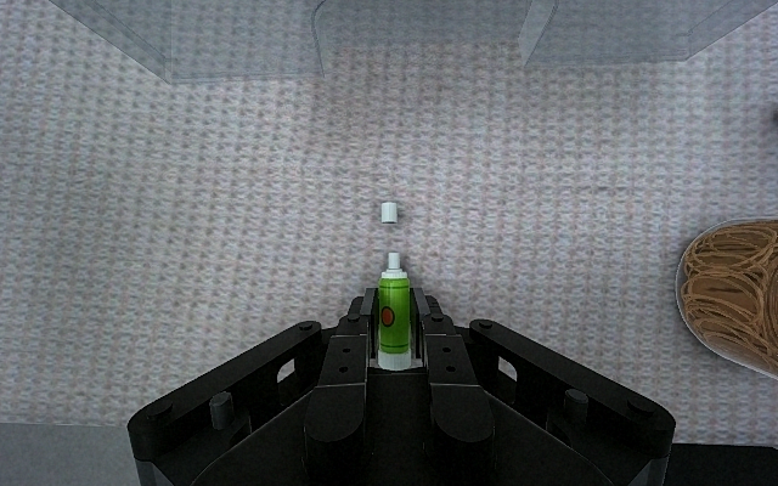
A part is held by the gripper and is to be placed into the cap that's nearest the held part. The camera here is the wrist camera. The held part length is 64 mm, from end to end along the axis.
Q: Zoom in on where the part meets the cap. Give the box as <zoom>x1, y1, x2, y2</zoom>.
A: <zoom>300, 190, 430, 320</zoom>
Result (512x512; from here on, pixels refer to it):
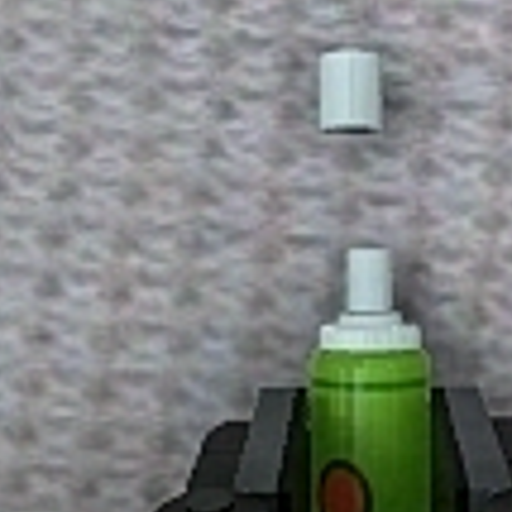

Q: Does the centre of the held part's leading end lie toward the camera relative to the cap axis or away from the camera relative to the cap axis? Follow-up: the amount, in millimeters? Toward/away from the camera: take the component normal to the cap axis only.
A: Unclear from this view: probably between 16.0 mm toward and 11.0 mm away. A closer look or another angle would help.

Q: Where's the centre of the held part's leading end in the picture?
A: (368, 250)

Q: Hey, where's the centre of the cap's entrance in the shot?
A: (350, 129)

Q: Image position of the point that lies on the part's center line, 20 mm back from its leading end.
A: (370, 386)

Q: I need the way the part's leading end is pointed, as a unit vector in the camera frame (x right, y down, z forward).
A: [-0.01, -1.00, 0.04]

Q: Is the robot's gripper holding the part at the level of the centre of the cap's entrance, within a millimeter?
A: no

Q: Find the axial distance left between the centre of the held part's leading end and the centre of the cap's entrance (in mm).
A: 18.1 mm

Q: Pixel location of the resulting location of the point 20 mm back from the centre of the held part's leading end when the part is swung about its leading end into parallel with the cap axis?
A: (370, 386)

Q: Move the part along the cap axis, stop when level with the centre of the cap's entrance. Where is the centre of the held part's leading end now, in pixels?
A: (367, 128)
